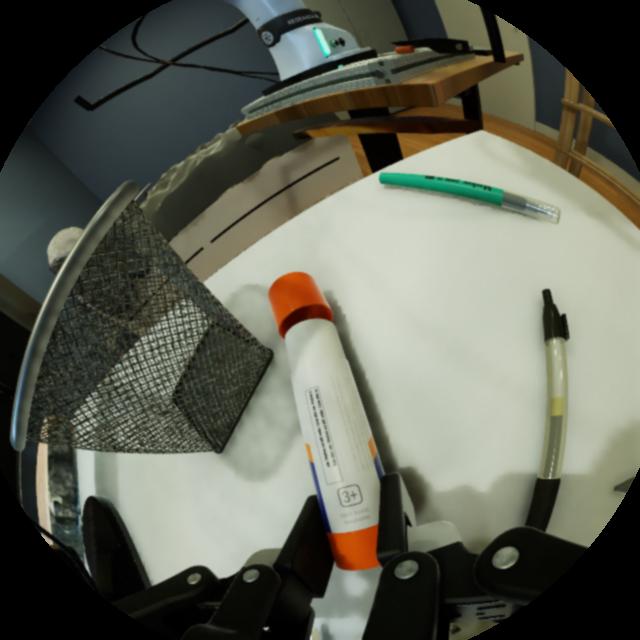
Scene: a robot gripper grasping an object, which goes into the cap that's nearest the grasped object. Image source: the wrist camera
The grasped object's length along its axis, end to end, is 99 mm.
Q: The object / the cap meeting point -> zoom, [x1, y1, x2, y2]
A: [190, 280, 480, 570]
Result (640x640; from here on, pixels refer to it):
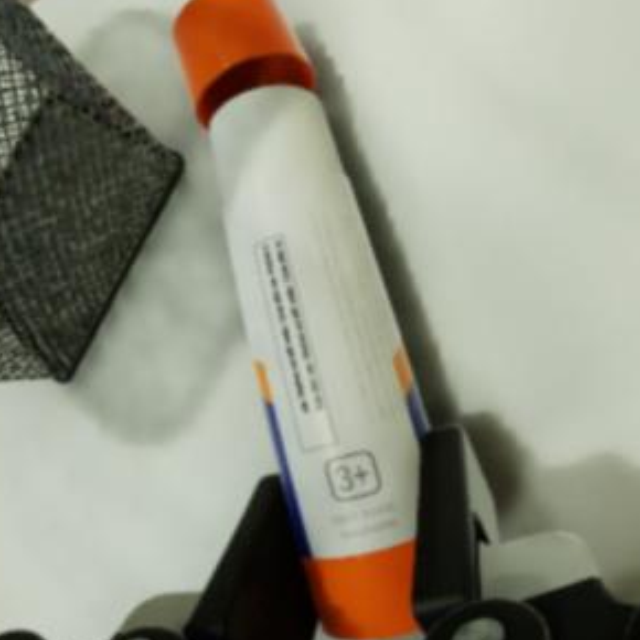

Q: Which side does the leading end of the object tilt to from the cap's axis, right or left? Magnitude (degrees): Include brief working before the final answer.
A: Leading end at [266, 122]
50 mm back along its center line: [327, 352]
If it were straight, that would be at [361, 340]
The difference has a component of 36.4 px left
At about 5.78 px/mm, that's 36.4 / 5.78 = 6.3 mm
Its rear end leans asin(6.3 / 50) = 7° that way, so its leading end points right
Answer: Right, 7°

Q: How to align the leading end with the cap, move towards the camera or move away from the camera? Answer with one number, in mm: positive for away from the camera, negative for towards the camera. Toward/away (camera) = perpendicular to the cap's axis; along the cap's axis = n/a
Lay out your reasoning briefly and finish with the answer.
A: Leading end at [266, 122], cap at [257, 98]
Gap along the axis ≈ 4.8 mm
Pushed straight in, it lands at [259, 106]
Its miss has a component of 7.7 px away from the camera
Scale that way ≈ 2.71 px/mm
Offset = 7.7 / 2.71 = 2.8 mm
Answer: -2.8
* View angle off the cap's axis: 53°
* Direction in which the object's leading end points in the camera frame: [-0.23, -0.76, 0.61]
